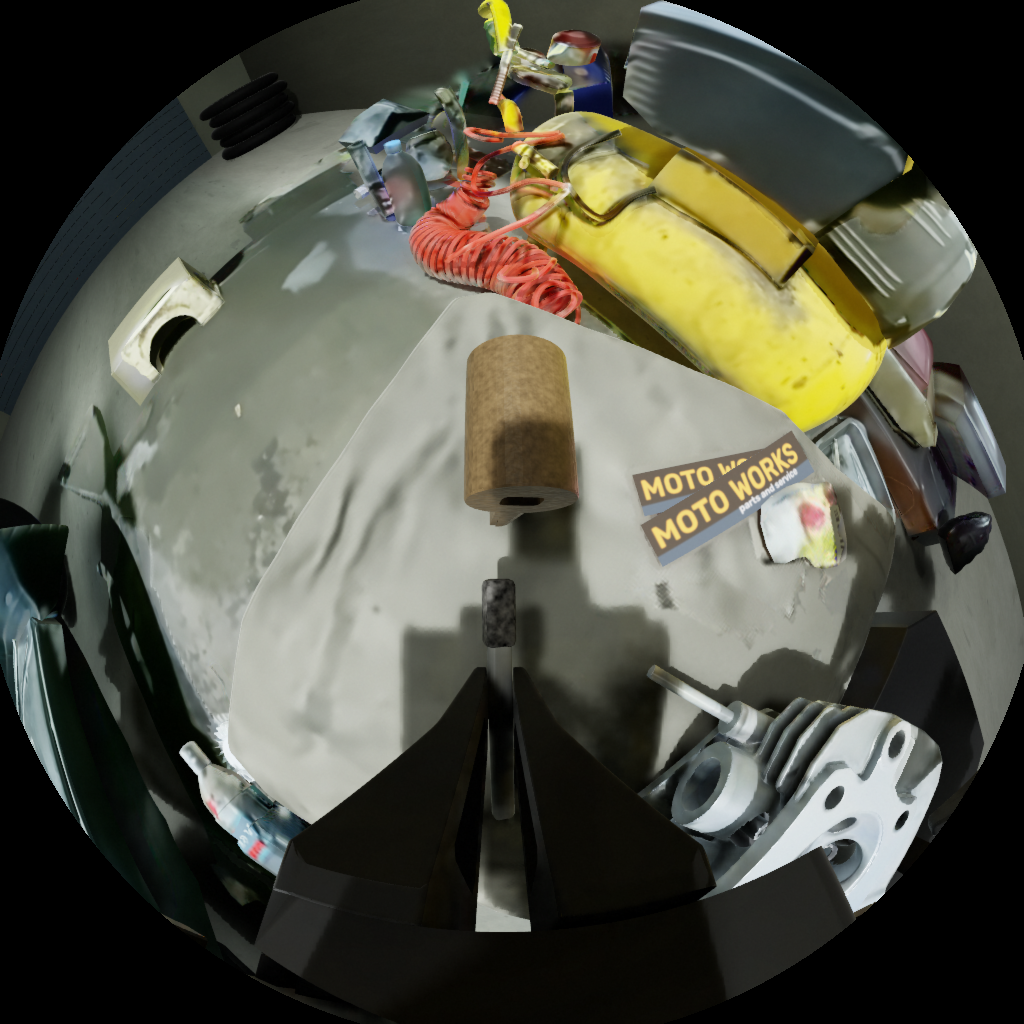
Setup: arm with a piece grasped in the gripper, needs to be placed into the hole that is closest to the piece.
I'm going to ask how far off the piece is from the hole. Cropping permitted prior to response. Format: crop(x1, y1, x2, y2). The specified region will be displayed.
crop(360, 450, 660, 750)
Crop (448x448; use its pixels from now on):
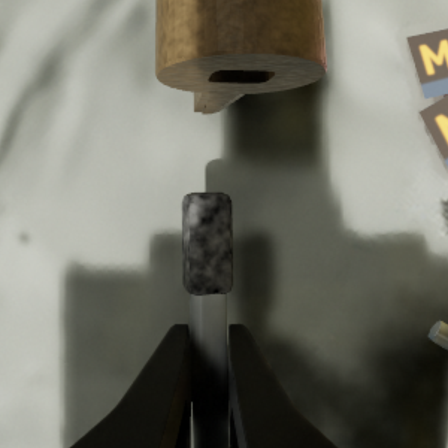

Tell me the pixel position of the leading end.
x=206, y=192

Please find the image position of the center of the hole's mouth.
x=241, y=77

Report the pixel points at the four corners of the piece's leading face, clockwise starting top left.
x=180, y=192, x=189, y=192, x=233, y=191, x=221, y=192

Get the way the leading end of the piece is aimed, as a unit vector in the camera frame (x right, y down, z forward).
[-0.02, -0.98, 0.20]

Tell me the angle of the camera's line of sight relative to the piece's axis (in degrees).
89

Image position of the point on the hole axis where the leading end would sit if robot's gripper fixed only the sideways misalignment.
x=244, y=190

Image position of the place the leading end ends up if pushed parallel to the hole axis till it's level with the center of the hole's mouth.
x=204, y=82

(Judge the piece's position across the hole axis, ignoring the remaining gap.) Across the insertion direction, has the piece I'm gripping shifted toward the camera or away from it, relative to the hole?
It has shifted away from the camera.

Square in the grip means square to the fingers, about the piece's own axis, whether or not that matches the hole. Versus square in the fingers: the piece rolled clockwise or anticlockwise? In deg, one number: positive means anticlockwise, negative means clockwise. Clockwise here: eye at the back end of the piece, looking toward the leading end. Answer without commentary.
-19

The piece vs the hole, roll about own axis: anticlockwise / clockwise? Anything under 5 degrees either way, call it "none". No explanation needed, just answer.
clockwise

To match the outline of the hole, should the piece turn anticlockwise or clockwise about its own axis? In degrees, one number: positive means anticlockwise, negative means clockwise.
9
